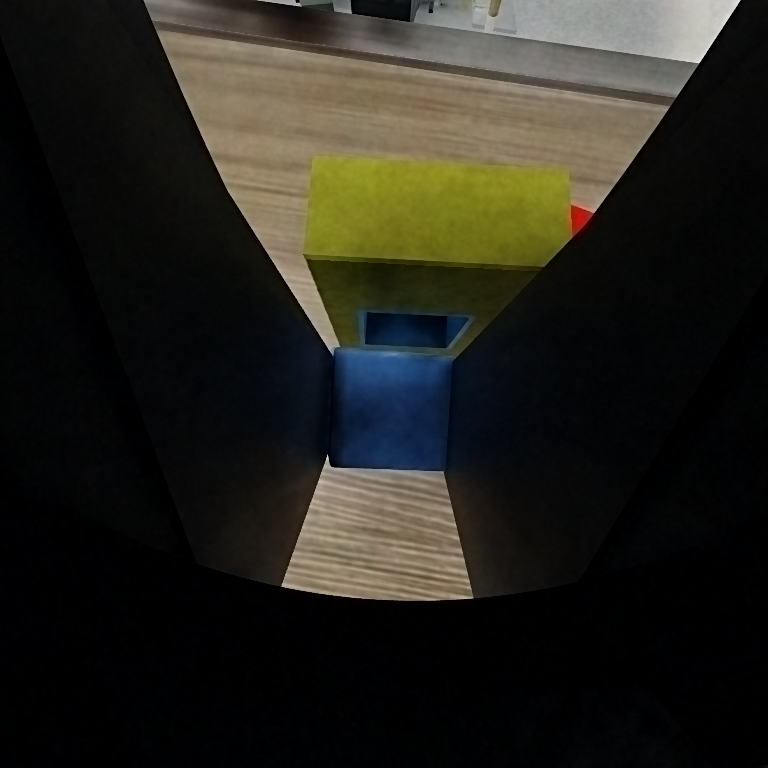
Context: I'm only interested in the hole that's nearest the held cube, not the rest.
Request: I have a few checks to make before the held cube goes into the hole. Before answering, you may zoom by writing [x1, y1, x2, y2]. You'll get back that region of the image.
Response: [210, 100, 610, 500]
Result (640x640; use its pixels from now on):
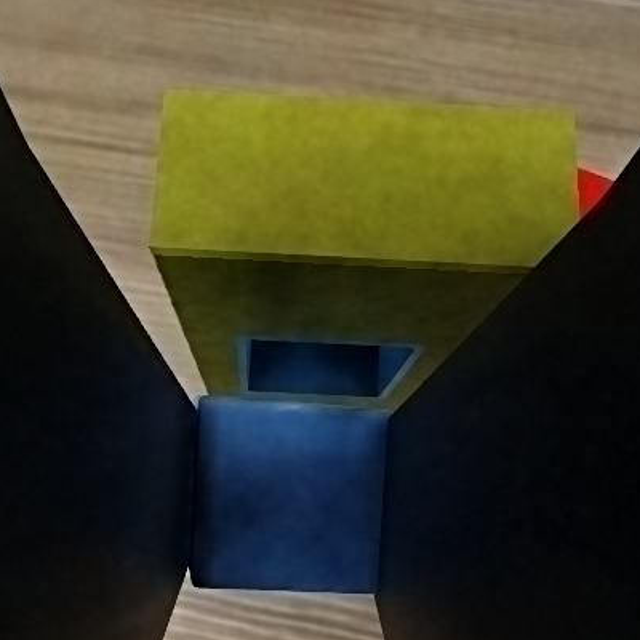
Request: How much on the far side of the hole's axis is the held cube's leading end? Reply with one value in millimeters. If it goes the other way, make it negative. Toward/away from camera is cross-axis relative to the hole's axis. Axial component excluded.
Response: -19.3
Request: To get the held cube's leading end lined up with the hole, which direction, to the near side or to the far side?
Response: Far side
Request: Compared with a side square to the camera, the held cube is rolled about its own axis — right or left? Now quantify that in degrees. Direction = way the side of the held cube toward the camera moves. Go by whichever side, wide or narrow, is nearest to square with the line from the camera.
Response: 9.5 degrees right
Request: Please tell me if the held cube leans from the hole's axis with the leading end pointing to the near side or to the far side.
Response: Near side
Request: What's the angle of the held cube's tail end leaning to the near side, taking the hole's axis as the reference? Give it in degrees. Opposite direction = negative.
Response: -15.8
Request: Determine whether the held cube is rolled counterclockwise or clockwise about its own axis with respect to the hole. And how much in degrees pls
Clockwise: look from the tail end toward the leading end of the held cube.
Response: 9.4 degrees clockwise
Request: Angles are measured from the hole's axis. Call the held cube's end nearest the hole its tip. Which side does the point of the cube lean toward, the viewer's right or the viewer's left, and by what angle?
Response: The viewer's right, 2.0°
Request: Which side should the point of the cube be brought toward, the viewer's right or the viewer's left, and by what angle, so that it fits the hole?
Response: The viewer's left, 2.0°
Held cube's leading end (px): [282, 400]
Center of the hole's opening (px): [320, 372]
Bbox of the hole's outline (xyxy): [241, 338, 415, 397]
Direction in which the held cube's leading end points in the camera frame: [0.07, -0.99, -0.10]
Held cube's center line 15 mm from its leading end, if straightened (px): [278, 488]
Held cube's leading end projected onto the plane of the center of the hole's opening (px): [285, 334]
